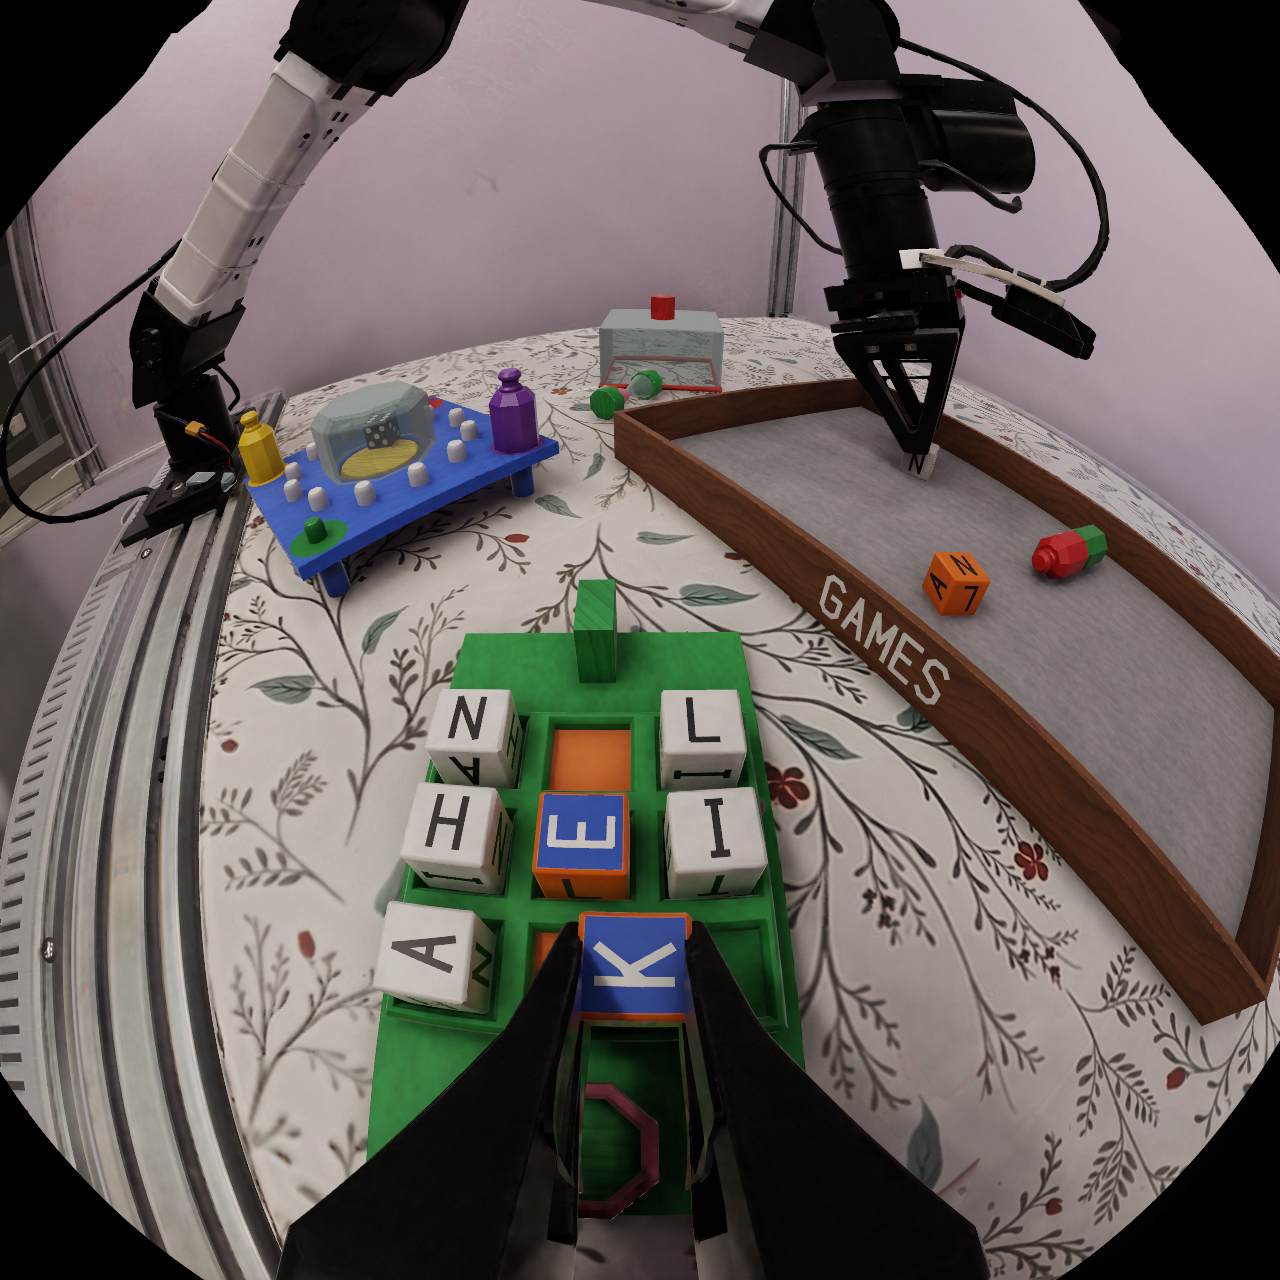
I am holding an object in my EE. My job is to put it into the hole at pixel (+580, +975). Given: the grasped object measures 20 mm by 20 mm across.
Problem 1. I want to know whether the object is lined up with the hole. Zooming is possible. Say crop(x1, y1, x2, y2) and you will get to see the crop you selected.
crop(500, 760, 910, 1170)
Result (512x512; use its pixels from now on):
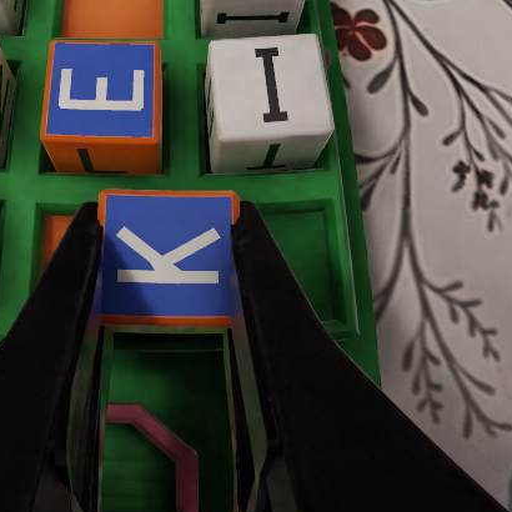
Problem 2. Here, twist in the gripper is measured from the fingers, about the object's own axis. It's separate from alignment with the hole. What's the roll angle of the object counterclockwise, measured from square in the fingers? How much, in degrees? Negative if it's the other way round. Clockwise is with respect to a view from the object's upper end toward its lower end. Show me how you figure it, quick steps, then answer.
Across its lower end, its midline runs from (105, 274) to (229, 276)
Square in the fingers, that would run from (105, 274) to (229, 275)
So it's rolled about 1° clockwise
Final answer: -1
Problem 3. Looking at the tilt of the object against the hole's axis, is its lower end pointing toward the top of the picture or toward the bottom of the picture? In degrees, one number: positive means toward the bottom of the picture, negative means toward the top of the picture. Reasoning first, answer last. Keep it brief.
Lower end at (167, 276)
20 mm back along its center line: (168, 255)
If it were straight, that would be at (166, 255)
The difference has a component of 0.0 px toward the bottom of the picture
At about 6.83 px/mm, that's 0.0 / 6.83 = 0.0 mm
Its upper end leans asin(0.0 / 20) = 0° that way
Final answer: 0
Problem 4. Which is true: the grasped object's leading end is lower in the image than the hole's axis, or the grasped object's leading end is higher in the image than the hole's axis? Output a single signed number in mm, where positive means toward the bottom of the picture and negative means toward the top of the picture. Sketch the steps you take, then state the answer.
Lower end at (167, 276), hole at (100, 268)
Gap along the axis ≈ 5.3 mm
Pushed straight in, it lands at (167, 280)
Its miss has a component of 10.3 px toward the bottom of the picture
Scale that way ≈ 5.44 px/mm
Offset = 10.3 / 5.44 = 1.9 mm
Final answer: 1.9
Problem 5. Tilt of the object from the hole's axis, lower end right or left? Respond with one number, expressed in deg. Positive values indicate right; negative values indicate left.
-1
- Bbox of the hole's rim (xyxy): [28, 203, 169, 334]
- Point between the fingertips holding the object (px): (168, 232)
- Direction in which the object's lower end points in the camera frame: [-0.01, 0.71, 0.70]
